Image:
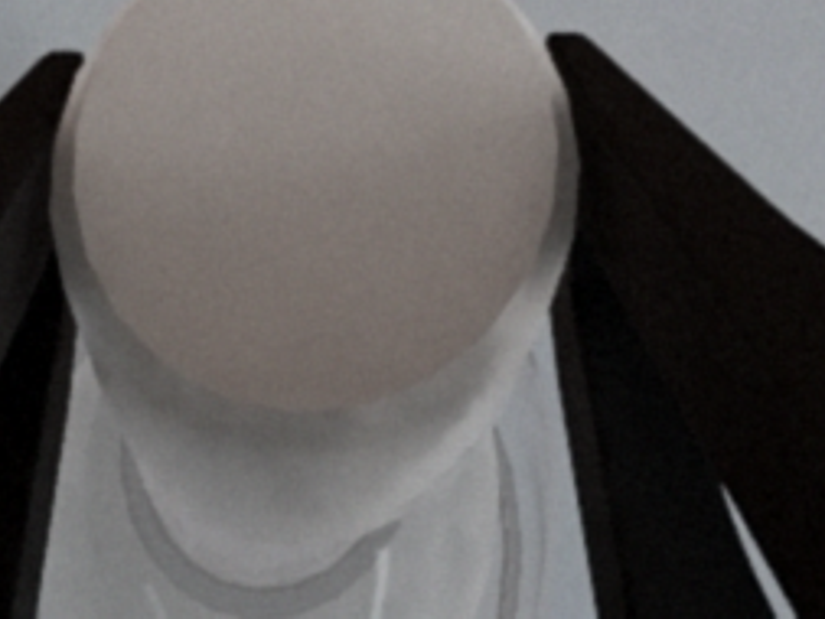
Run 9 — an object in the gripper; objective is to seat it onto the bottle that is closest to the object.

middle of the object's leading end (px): x=310, y=279
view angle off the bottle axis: 14°
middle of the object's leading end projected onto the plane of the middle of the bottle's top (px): x=298, y=411
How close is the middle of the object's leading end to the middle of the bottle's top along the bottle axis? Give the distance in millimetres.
Unclear when looking along the axis: probably 31 to 49 mm. A side view would help.
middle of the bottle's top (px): x=271, y=372
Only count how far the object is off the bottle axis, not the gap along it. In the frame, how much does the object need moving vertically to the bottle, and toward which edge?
3.8 mm, toward the top edge
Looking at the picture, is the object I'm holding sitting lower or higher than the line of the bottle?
lower
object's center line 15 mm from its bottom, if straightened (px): x=316, y=215
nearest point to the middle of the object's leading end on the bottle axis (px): x=275, y=232
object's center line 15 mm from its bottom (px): x=312, y=215
